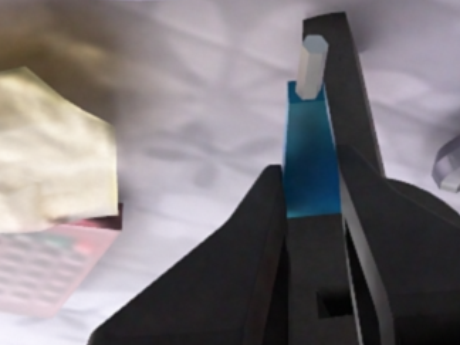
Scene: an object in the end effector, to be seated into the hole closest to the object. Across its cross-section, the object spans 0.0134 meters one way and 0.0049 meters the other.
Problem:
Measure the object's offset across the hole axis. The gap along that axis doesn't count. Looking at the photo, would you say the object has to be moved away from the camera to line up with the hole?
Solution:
No

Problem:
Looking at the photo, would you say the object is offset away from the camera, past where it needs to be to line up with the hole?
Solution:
Yes

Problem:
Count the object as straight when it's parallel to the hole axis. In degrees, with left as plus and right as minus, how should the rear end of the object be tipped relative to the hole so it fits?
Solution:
+11.1°

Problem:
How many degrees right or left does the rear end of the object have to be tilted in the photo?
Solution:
11.1° left.

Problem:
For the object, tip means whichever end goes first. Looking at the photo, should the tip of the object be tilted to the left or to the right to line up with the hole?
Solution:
To the right.
